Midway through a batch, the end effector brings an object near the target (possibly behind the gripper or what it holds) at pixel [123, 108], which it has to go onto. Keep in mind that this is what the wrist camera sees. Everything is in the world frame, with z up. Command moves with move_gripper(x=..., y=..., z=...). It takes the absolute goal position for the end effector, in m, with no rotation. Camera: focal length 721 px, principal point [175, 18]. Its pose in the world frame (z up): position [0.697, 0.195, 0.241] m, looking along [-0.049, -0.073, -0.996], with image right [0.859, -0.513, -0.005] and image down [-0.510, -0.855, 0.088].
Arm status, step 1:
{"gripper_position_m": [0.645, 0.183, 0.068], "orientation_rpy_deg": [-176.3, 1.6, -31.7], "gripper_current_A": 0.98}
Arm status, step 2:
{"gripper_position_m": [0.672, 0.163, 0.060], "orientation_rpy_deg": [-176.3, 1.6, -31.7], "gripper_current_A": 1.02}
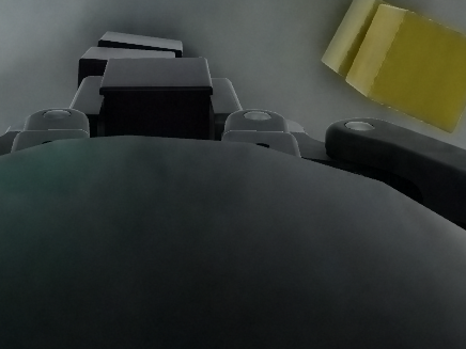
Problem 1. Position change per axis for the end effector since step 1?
[0.027, -0.020, -0.008]

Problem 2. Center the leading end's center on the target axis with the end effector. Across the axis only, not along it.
move_gripper(x=0.663, y=0.166, z=0.060)
